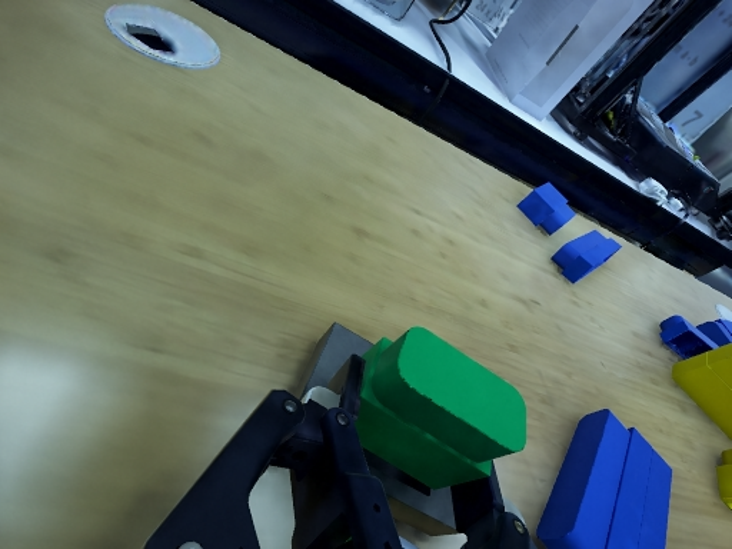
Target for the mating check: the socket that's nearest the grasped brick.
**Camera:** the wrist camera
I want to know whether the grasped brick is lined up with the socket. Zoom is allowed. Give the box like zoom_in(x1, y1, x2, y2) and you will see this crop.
zoom_in(250, 269, 530, 549)
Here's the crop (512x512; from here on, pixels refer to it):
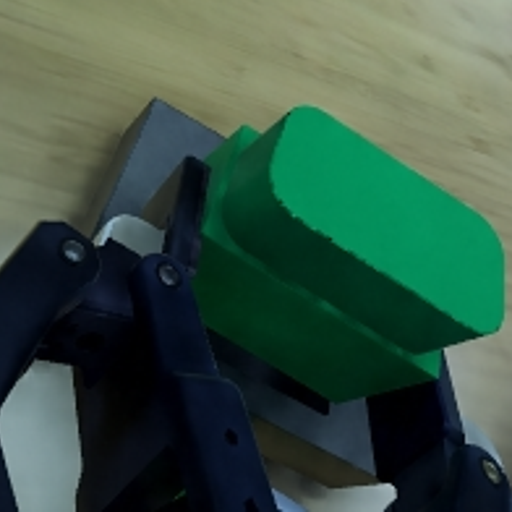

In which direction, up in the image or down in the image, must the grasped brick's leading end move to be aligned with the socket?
down

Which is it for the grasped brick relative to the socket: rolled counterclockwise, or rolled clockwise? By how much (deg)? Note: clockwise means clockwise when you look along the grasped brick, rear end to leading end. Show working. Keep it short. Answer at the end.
Across its leading end, its midline runs from (156, 228) to (348, 346)
Matched to the socket, that would run from (154, 233) to (349, 340)
So it's rolled about 3° clockwise
Final answer: clockwise, 3°
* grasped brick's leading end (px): (254, 288)
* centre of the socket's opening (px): (242, 303)
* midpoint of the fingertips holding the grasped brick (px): (287, 247)
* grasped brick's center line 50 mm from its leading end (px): (371, 227)
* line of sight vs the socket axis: 33°
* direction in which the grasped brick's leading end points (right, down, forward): [-0.46, 0.55, 0.69]
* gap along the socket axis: 10.2 mm
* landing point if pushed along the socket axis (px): (236, 298)
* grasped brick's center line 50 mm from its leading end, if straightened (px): (369, 227)
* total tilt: 0°
